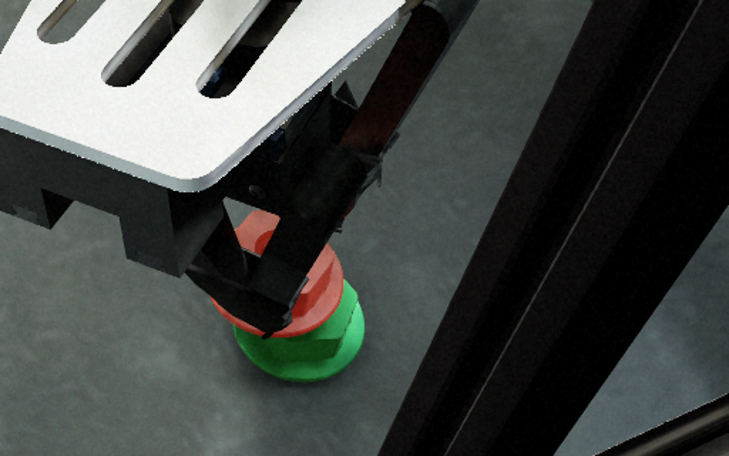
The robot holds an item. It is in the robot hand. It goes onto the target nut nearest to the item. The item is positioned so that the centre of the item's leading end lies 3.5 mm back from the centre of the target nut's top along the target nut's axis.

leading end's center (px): [274, 280]
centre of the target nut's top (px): [306, 298]
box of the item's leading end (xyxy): [204, 224, 342, 339]
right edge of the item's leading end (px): [341, 298]
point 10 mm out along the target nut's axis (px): [313, 277]
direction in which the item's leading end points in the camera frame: [-0.16, 0.59, 0.79]
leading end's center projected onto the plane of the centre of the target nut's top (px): [272, 287]
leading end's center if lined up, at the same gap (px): [309, 291]

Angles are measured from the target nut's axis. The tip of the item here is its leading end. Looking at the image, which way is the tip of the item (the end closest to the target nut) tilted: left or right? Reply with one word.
right

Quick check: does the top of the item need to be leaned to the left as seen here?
No.

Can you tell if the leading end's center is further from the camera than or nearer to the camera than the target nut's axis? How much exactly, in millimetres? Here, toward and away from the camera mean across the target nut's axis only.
0 mm

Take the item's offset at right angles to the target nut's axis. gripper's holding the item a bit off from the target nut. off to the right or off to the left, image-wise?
to the left
